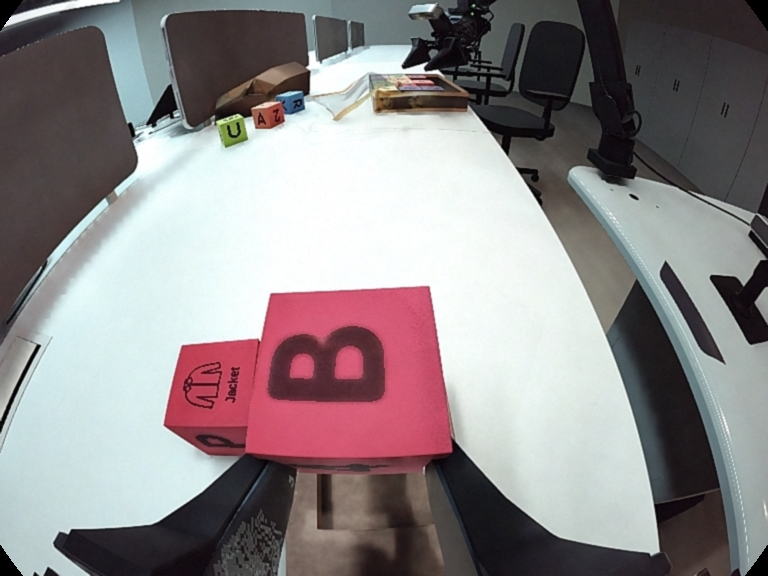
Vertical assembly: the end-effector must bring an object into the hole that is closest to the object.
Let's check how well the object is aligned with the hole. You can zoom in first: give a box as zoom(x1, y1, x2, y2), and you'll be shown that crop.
zoom(280, 260, 590, 570)
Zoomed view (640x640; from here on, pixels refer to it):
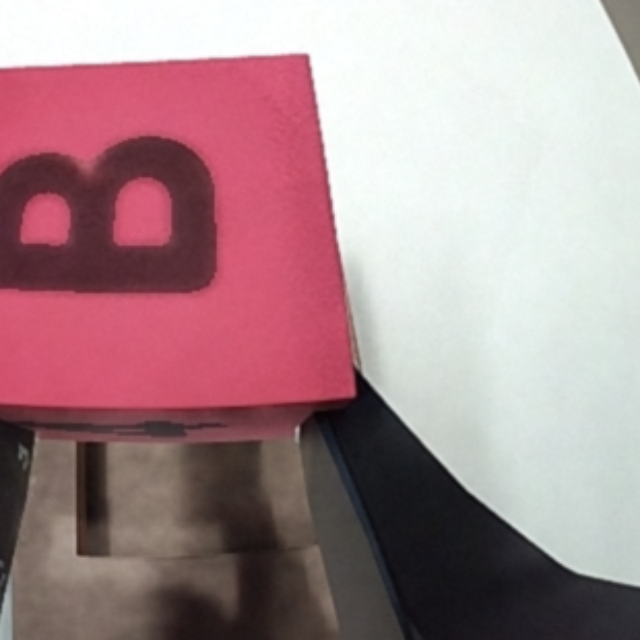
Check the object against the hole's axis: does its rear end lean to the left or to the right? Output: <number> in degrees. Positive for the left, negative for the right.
0
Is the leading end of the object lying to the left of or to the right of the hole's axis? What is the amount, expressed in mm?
Left, 3 mm
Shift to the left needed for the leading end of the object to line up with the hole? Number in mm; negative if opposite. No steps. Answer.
-3
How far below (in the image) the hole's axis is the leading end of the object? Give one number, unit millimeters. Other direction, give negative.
-18
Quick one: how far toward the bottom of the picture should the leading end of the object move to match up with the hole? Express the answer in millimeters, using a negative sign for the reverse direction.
18
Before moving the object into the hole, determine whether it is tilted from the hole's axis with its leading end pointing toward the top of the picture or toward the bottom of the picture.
Up
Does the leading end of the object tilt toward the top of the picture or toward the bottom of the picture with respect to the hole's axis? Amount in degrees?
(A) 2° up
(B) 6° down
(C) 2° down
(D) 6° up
D
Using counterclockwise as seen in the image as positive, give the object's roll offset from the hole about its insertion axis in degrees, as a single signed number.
-2
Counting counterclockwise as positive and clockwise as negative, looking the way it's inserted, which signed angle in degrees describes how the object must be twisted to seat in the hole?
2°
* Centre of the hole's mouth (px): [193, 442]
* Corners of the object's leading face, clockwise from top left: [53, 206], [288, 197], [310, 436], [37, 439]
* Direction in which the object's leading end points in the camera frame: [0.03, 0.62, 0.79]
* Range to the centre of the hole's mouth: 16.3 cm
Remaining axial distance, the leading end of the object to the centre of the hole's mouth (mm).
Hard to tell from nearly end-on: roughly 30 to 47 mm. A look from the side would settle it.
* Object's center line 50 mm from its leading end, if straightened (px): [137, 178]
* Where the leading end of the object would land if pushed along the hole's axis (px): [183, 371]
